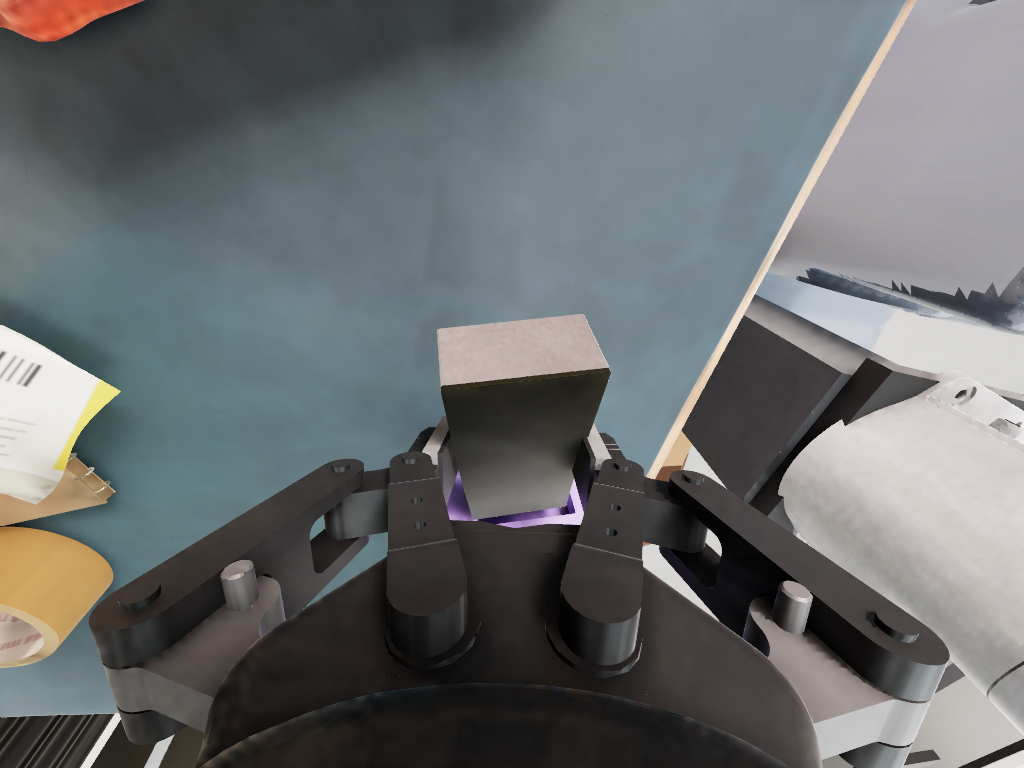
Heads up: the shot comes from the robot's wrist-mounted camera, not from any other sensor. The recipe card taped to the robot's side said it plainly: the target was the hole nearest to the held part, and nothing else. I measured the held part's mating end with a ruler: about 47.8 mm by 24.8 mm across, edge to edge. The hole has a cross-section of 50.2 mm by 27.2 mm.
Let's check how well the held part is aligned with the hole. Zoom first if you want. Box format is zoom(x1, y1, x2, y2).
zoom(340, 230, 650, 540)
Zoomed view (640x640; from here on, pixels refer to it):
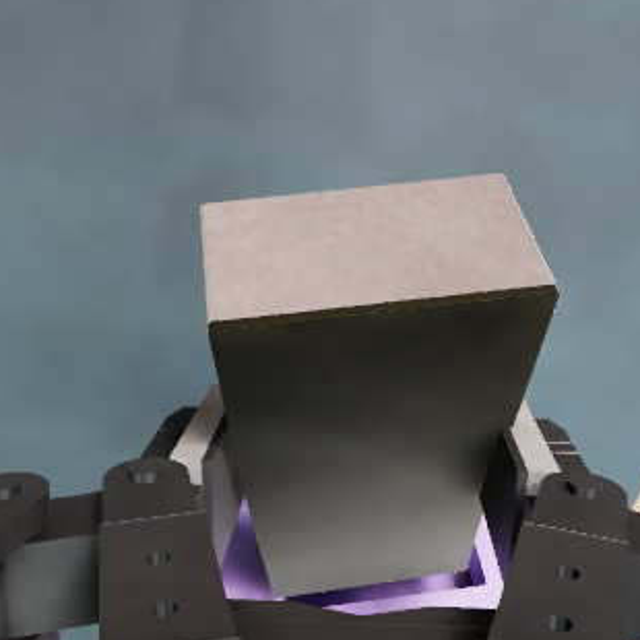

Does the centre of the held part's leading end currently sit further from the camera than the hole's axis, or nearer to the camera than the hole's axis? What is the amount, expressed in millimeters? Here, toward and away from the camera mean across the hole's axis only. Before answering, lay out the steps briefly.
Leading end at (363, 536), hole at (377, 544)
Gap along the axis ≈ 1.4 mm
Pushed straight in, it lands at (363, 538)
Its miss has a component of 6.6 px further from the camera
Scale that way ≈ 3.82 px/mm
Offset = 6.6 / 3.82 = 1.7 mm
Answer: further, 1.7 mm

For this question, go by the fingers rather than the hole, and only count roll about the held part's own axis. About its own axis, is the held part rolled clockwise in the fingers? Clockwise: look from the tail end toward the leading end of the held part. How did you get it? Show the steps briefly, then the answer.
Across its leading end, its midline runs from (270, 549) to (455, 523)
Square in the fingers, that would run from (270, 533) to (457, 539)
So it's rolled about 10° anticlockwise
Answer: no

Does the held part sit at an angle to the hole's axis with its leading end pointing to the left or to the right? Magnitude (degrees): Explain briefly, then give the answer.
Leading end at (363, 536)
50 mm back along its center line: (366, 443)
If it were straight, that would be at (362, 443)
The difference has a component of 4.5 px to the right
At about 4.93 px/mm, that's 4.5 / 4.93 = 0.9 mm
Its tail end leans asin(0.9 / 50) = 1° that way, so its leading end points to the left
Answer: left, 1°
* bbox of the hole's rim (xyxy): [275, 483, 486, 612]
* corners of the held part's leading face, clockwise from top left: (266, 503), (445, 479), (466, 570), (274, 598)
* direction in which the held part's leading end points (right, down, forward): [0.00, 0.60, 0.80]
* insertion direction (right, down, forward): [0.02, 0.60, 0.80]
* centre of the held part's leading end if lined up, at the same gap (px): (377, 542)
